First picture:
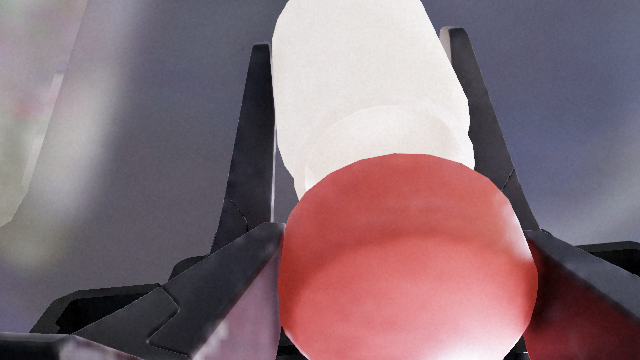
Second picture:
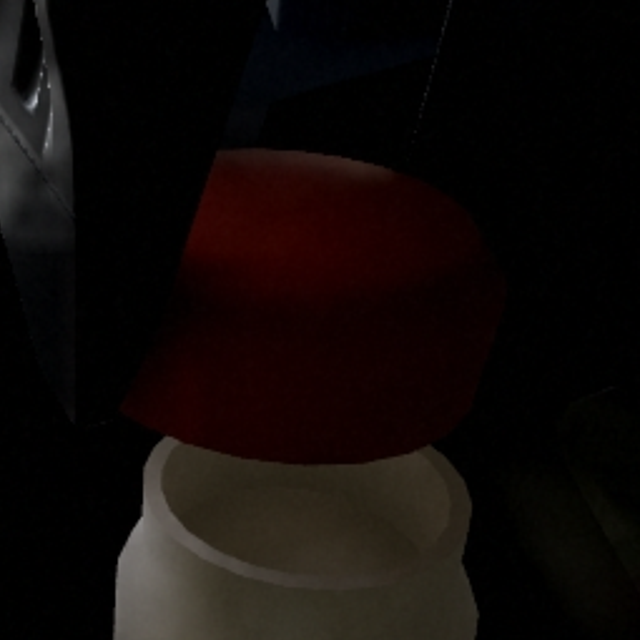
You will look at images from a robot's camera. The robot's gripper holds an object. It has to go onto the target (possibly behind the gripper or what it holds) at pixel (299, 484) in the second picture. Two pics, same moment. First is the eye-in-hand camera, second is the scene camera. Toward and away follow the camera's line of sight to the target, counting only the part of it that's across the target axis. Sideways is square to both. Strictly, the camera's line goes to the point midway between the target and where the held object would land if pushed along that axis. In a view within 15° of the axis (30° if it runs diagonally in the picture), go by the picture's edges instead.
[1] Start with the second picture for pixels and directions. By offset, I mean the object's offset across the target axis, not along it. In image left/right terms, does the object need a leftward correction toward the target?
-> No
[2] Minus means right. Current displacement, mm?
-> 5.4 mm
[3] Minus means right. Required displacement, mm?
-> -5.4 mm
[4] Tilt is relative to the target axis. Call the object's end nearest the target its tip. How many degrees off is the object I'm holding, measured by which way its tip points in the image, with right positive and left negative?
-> -6°
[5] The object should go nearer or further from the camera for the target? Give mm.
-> Nearer, 5.1 mm.
